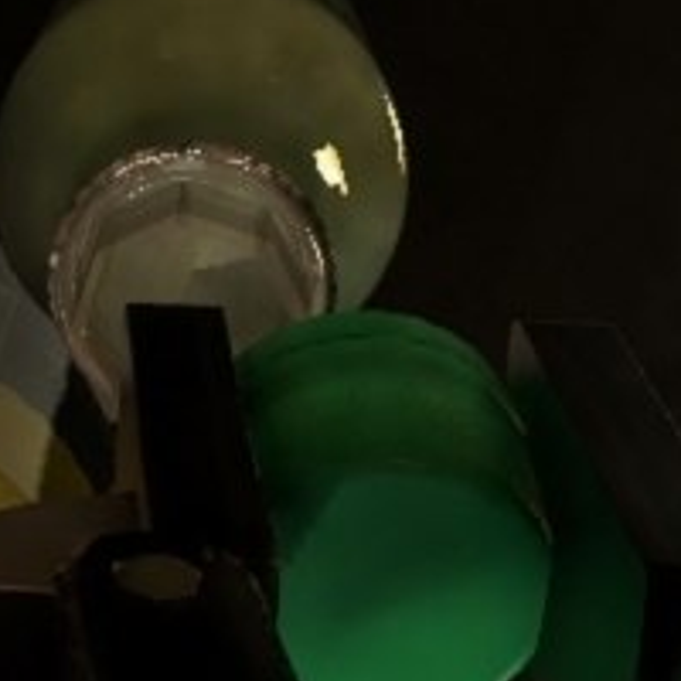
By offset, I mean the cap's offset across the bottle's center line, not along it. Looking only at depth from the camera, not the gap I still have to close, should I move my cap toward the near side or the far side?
Toward the near side.
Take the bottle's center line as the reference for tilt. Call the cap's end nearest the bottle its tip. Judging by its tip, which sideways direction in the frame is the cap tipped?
Left
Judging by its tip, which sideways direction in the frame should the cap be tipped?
Right
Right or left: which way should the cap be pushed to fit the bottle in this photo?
It should be pushed to the left.
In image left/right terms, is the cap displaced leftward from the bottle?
No
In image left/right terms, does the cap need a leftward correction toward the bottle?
Yes
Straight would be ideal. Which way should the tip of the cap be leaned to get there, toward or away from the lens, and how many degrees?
Away from the lens, 19.1°
